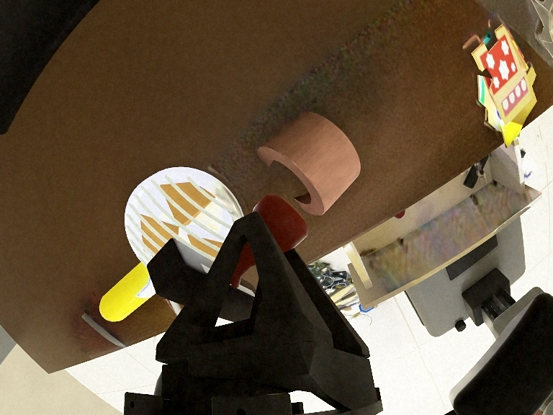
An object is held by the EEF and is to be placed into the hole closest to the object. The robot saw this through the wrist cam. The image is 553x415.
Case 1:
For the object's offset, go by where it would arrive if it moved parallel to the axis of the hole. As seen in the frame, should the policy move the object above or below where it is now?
Above
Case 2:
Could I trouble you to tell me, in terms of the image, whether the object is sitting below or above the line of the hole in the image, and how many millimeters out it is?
Below, 12 mm
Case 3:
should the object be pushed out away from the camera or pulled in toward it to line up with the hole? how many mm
pushed out away from the camera, 7 mm
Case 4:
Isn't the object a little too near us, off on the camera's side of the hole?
Yes
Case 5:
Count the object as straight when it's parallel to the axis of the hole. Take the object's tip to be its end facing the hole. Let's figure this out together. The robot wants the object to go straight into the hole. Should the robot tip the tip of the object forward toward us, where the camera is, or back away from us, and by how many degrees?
Back away from us, 9 degrees.
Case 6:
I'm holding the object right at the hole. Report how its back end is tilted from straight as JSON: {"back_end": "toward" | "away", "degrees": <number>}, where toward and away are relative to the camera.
{"back_end": "away", "degrees": 9}
